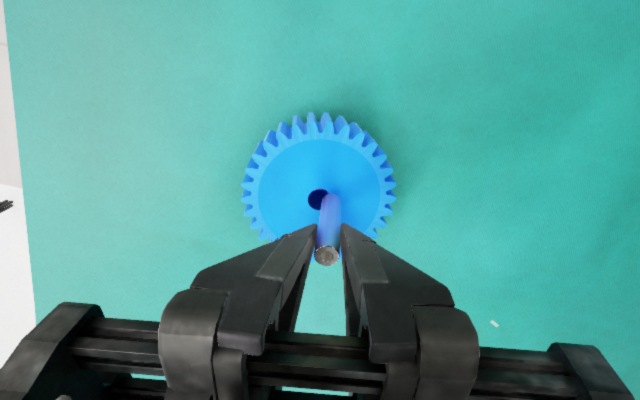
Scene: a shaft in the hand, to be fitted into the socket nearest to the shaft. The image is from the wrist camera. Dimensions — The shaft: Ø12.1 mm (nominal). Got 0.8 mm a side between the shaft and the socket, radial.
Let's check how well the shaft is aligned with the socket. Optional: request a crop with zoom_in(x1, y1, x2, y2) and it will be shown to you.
zoom_in(280, 170, 380, 270)
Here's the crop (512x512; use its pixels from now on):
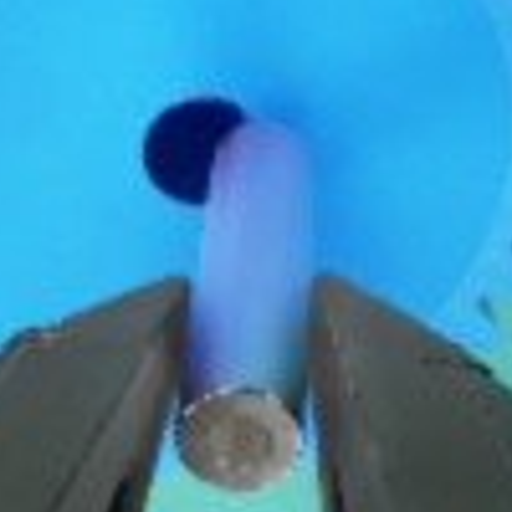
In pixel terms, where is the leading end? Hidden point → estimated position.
(263, 165)
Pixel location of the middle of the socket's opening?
(202, 152)
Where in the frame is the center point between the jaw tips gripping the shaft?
(249, 322)
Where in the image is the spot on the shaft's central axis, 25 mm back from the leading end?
(253, 276)
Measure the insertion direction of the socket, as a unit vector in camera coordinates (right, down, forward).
[-0.05, -0.42, 0.91]
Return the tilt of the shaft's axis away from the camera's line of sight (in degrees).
28
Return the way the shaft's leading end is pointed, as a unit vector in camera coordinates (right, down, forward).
[0.08, -0.47, 0.88]
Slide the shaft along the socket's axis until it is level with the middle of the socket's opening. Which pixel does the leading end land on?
(261, 150)
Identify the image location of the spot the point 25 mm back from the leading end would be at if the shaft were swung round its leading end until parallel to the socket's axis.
(283, 264)
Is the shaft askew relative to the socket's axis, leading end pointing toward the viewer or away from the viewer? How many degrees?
2 degrees toward
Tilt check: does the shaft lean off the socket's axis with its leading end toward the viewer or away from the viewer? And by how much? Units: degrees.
2 degrees toward
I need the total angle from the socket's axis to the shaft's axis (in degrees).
8
